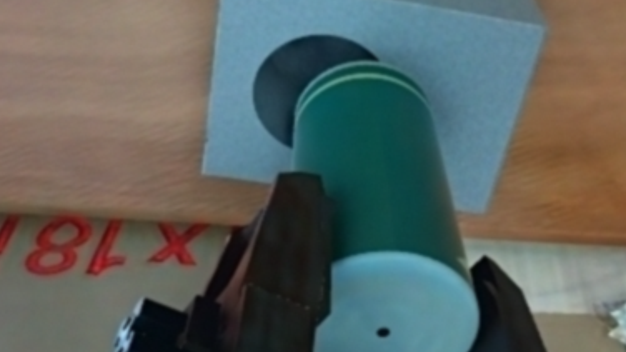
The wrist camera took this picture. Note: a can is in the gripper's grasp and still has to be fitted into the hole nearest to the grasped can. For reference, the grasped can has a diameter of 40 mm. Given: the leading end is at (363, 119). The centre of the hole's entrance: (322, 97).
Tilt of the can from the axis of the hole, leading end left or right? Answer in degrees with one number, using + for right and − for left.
-2
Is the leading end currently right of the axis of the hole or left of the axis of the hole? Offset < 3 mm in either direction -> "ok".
right
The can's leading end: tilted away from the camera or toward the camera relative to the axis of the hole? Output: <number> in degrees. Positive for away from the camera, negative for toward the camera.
-1
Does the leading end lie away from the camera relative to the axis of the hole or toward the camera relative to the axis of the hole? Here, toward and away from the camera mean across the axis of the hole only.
away
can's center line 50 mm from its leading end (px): (373, 237)
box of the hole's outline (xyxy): [253, 34, 392, 155]
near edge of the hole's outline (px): (324, 34)
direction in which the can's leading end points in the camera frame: [-0.07, -0.49, 0.87]
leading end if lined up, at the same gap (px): (322, 101)
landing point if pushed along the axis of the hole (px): (363, 115)
